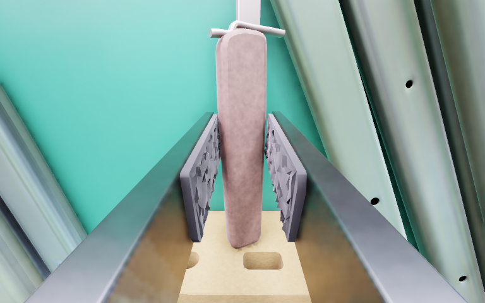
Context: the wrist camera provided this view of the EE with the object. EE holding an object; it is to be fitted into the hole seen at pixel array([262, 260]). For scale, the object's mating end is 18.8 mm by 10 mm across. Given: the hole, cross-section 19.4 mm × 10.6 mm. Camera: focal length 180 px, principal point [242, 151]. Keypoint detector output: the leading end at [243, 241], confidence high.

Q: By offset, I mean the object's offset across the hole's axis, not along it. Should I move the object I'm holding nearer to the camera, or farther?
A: I should move it nearer.

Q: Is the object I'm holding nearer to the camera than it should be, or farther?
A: It's farther than it should be.

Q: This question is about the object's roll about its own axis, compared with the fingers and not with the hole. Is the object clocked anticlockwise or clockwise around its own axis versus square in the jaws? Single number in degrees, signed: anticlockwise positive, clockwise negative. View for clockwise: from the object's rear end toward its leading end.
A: 25

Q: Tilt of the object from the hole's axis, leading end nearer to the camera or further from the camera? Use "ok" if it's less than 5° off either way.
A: ok

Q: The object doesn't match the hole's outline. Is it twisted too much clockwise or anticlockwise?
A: anticlockwise
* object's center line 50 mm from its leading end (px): [243, 156]
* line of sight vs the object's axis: 49°
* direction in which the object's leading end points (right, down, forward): [0.01, 0.97, 0.25]
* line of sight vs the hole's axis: 45°

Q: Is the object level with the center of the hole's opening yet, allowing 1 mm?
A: yes
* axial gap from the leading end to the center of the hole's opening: 0 mm
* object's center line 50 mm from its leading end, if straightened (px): [243, 155]
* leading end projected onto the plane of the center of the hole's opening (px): [243, 242]
